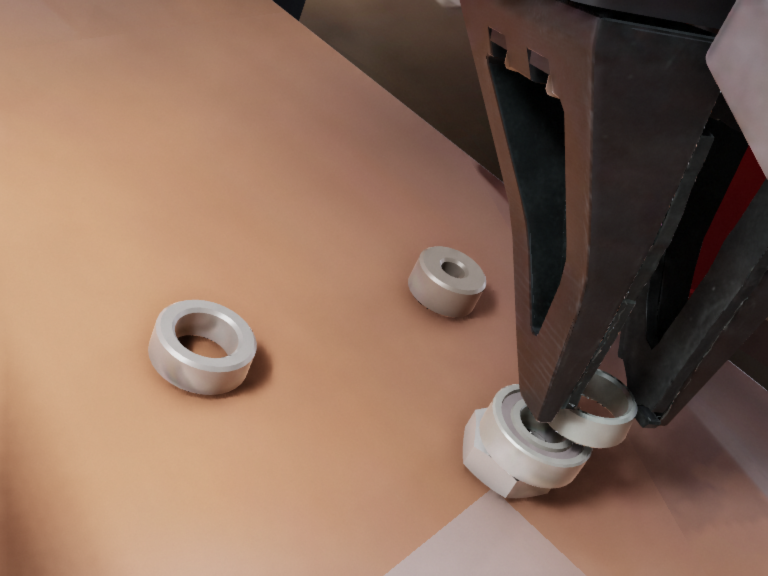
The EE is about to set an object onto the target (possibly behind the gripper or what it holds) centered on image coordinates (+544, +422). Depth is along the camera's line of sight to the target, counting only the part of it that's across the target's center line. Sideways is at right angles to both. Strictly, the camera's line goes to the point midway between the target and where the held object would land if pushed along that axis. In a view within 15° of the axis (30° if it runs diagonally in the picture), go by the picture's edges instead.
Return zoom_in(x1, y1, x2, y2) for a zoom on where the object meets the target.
zoom_in(440, 290, 690, 540)
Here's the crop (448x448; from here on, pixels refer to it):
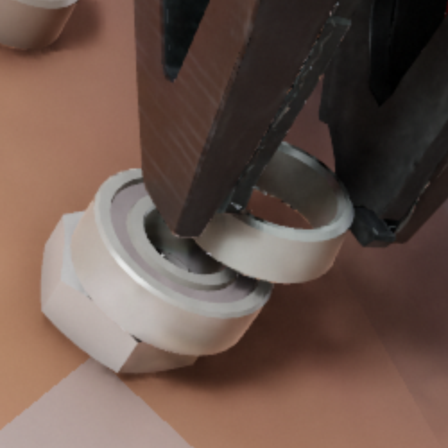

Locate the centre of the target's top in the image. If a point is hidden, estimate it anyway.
(186, 237)

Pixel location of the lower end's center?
(255, 231)

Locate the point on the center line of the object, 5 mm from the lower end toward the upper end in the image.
(270, 196)

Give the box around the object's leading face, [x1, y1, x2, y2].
[178, 179, 333, 287]

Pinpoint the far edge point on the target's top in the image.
(219, 189)

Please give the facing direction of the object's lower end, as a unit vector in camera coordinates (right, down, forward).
[-0.23, 0.82, 0.52]

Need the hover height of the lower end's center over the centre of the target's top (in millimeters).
2.7 mm

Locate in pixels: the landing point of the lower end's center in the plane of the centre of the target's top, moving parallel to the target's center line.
(244, 248)

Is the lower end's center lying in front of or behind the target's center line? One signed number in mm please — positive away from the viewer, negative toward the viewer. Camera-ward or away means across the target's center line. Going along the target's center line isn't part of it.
4.0

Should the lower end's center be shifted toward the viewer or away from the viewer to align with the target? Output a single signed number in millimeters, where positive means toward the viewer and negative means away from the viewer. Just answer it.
4.0

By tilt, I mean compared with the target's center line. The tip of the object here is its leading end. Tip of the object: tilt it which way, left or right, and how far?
8° to the left

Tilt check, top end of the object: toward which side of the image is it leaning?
Left

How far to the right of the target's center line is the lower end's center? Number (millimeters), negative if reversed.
5.8
